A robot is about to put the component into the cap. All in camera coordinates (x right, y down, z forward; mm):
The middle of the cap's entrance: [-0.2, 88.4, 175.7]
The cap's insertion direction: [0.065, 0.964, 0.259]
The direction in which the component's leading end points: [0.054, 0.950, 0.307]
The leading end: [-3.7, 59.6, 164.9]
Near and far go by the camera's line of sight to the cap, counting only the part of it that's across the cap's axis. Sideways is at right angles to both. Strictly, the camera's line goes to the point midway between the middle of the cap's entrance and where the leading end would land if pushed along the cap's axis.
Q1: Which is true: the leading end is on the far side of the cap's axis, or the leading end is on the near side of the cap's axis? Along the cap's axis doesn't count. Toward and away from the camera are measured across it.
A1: near side
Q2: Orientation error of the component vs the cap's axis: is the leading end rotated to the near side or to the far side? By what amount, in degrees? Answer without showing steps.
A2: 2.9 degrees to the far side
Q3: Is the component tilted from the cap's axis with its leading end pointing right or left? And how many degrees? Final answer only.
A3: 0.5 degrees left
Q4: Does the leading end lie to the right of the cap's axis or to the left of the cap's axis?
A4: left
